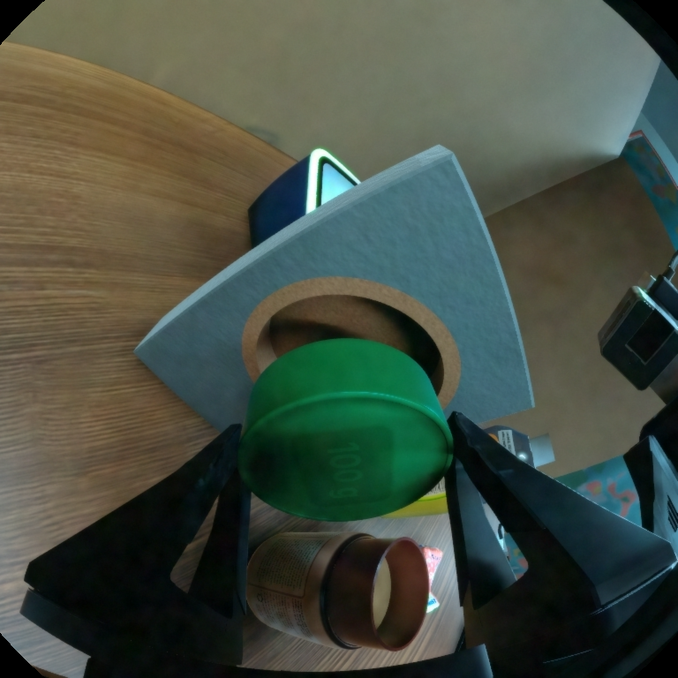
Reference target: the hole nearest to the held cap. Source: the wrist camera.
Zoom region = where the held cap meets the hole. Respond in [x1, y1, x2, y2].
[150, 160, 520, 530]
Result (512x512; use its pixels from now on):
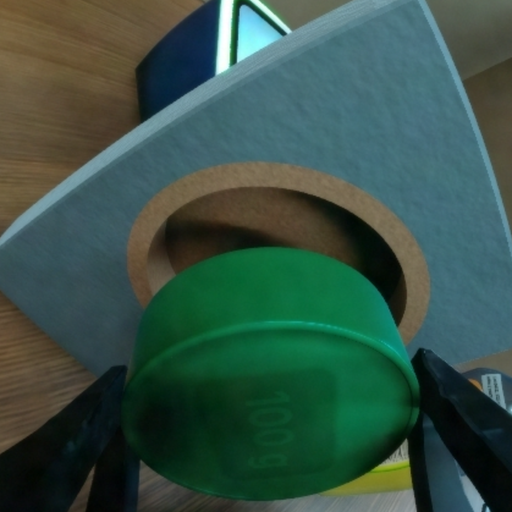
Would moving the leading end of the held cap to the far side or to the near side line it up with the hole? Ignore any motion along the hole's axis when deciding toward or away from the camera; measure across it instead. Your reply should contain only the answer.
near side
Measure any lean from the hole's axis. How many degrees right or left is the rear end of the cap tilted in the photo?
12° right.
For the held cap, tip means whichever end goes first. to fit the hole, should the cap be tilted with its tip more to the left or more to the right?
right
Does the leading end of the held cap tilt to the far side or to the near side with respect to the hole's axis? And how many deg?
far side, 12°
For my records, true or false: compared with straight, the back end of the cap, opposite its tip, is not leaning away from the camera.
True
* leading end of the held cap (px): (266, 359)
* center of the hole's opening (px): (272, 300)
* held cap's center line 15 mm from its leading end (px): (270, 405)
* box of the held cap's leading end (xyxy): [135, 247, 392, 433]
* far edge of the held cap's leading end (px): (253, 434)
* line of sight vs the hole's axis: 48°
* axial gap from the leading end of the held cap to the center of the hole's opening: 11.8 mm
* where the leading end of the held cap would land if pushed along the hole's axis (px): (273, 325)
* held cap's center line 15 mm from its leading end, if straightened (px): (255, 410)
